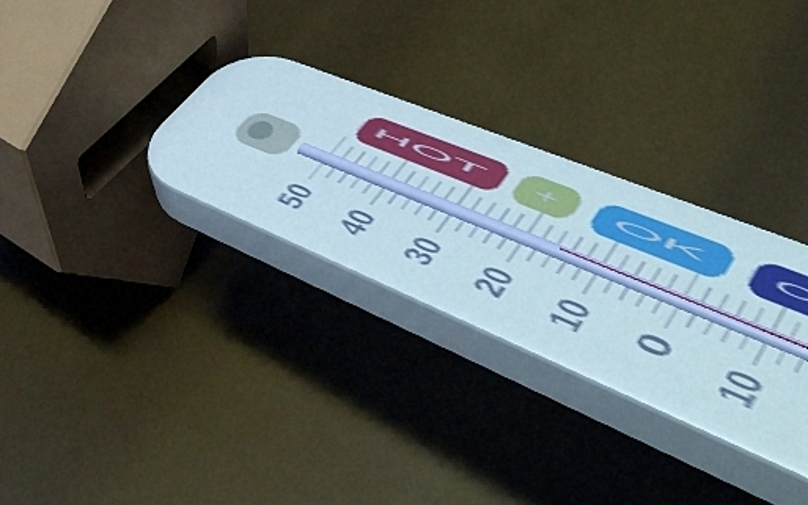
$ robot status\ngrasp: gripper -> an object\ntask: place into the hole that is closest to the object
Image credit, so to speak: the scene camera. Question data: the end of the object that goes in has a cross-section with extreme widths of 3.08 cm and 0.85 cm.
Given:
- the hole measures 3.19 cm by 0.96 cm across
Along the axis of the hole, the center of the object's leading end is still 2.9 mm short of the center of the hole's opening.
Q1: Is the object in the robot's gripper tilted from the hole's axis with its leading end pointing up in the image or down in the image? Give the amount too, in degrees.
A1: down, 6°

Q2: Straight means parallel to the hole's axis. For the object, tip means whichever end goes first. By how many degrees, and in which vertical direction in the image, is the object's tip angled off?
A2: 6° down

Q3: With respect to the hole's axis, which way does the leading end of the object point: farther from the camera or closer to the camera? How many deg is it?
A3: farther, 5°

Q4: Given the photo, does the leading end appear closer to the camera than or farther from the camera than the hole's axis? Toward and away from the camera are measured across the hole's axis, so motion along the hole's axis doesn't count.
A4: farther
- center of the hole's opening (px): (152, 116)
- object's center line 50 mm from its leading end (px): (478, 240)
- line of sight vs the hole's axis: 59°
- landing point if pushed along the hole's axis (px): (173, 111)
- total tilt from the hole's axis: 7°
